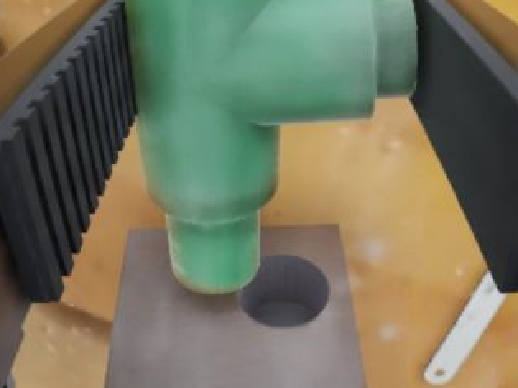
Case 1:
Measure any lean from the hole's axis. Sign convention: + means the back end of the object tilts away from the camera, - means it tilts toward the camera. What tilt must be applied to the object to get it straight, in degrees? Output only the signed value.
-4

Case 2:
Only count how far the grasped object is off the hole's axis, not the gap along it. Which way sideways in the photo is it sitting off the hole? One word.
left

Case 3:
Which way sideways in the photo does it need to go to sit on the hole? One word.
right

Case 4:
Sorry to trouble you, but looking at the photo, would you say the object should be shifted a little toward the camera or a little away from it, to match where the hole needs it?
away

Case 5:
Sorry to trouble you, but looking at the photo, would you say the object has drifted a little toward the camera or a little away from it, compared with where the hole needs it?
toward
